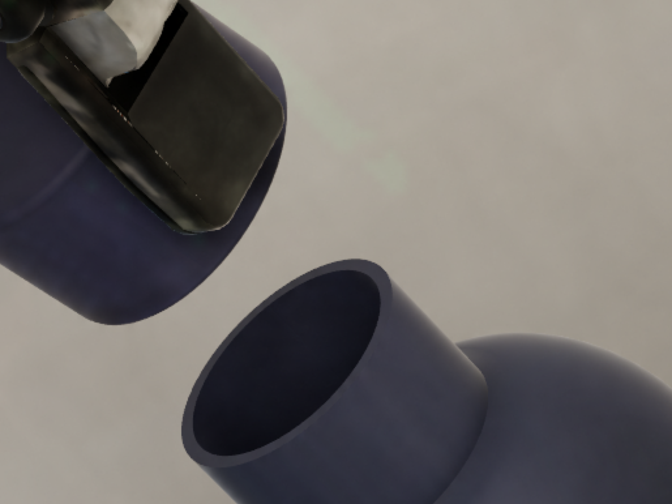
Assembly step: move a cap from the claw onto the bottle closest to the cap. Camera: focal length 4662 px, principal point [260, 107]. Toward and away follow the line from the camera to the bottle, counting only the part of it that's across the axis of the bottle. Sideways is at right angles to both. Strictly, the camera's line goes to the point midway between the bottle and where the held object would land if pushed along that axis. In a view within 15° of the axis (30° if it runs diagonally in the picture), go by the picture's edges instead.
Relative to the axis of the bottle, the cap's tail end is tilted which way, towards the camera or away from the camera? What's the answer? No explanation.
Towards
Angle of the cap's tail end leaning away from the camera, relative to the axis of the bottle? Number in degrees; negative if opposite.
-8
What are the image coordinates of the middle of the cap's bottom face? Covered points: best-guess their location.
[176, 185]
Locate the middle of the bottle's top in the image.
[285, 361]
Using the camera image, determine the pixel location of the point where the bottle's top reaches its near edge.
[330, 408]
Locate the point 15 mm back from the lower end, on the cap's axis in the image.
[95, 131]
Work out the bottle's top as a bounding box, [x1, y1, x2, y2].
[181, 259, 391, 466]
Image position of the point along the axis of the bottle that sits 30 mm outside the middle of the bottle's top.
[144, 217]
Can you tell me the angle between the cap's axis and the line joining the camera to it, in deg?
58
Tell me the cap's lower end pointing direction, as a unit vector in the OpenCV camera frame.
[0.70, 0.48, 0.53]
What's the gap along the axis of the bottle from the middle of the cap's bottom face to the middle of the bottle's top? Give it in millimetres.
30 mm
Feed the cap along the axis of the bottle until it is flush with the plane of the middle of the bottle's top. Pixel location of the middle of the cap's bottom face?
[318, 332]
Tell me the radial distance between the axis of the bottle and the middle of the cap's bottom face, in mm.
6
